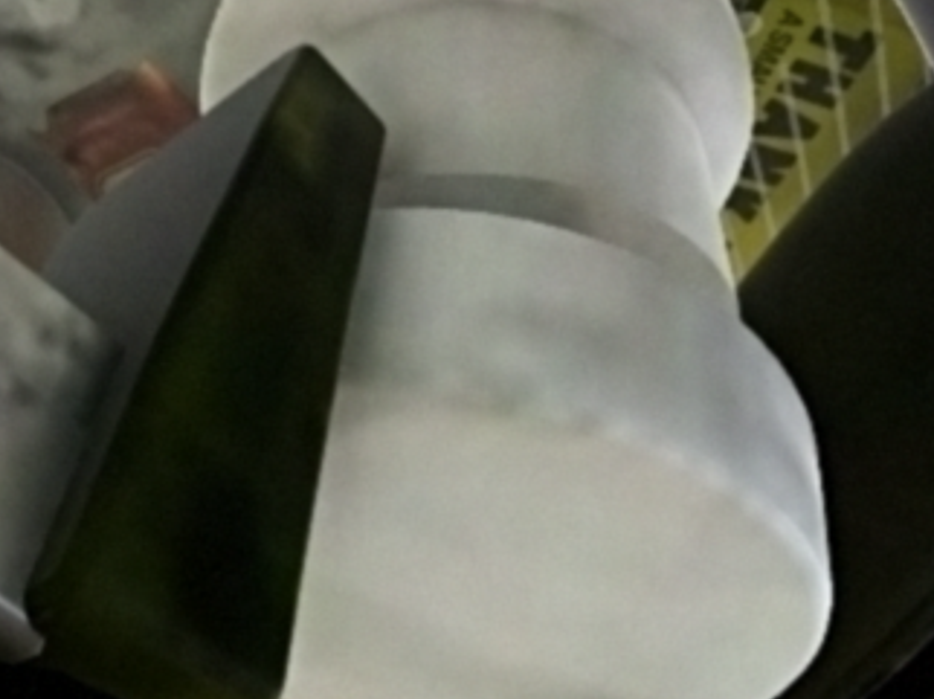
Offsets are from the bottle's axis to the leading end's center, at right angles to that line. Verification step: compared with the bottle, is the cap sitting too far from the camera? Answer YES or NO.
NO

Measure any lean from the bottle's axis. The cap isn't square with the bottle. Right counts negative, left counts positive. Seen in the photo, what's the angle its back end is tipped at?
8°

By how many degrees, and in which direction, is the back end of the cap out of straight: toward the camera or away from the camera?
10°, toward the camera

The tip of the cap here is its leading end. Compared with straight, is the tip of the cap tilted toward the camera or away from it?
The tip is tilted 10° away from the camera.

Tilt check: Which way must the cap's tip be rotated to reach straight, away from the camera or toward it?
The tip must be rotated 10° toward the camera.
